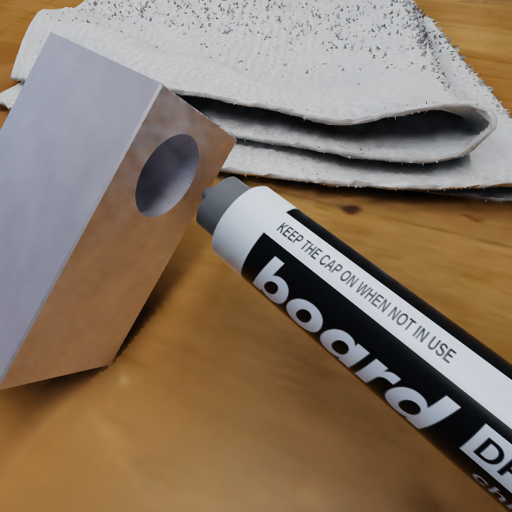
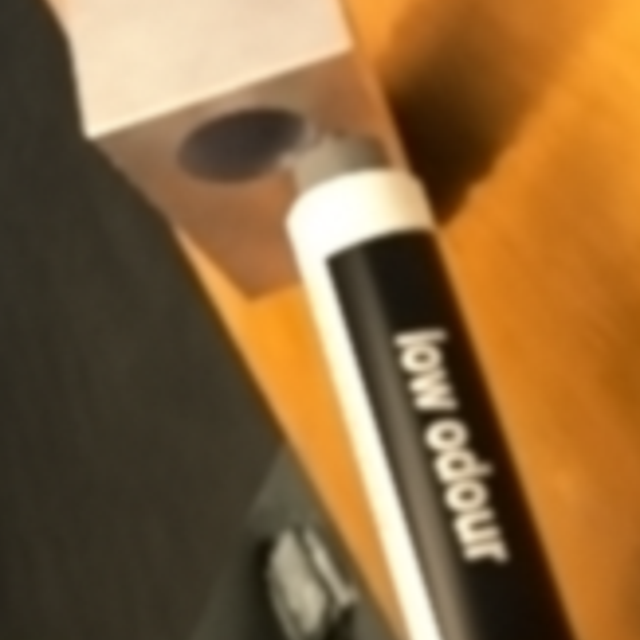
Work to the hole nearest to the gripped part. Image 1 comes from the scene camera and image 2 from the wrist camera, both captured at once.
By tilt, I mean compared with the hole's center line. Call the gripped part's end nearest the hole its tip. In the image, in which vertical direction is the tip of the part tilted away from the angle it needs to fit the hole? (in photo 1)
Up

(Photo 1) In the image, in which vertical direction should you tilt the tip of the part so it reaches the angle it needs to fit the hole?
Down

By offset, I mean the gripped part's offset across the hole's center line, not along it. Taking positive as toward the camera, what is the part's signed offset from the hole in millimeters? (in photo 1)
-11.9 mm
